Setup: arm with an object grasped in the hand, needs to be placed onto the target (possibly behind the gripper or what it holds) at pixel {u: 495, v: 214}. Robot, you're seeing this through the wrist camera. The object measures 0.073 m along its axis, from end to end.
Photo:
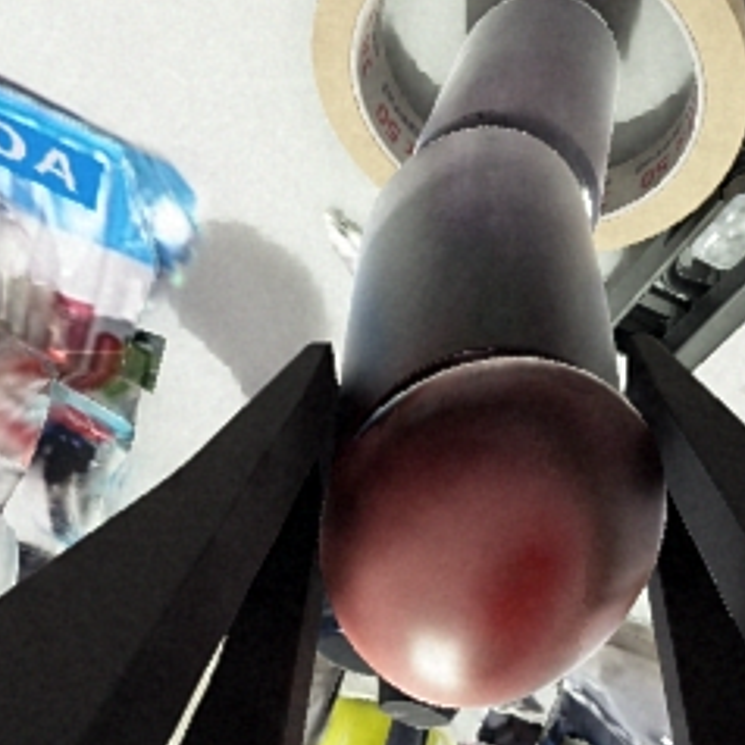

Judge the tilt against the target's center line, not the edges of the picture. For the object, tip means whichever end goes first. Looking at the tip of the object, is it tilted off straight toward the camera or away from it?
Away

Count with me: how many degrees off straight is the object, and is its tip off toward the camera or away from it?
19 degrees, away from the camera.

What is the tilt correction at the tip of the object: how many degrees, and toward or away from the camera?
19° toward the camera

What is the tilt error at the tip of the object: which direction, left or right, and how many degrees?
Left, 9°

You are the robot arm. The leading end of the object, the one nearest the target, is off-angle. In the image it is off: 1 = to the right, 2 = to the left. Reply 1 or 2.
2

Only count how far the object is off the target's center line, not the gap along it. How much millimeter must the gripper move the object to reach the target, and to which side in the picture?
1.7 mm to the right

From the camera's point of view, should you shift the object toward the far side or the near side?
The far side
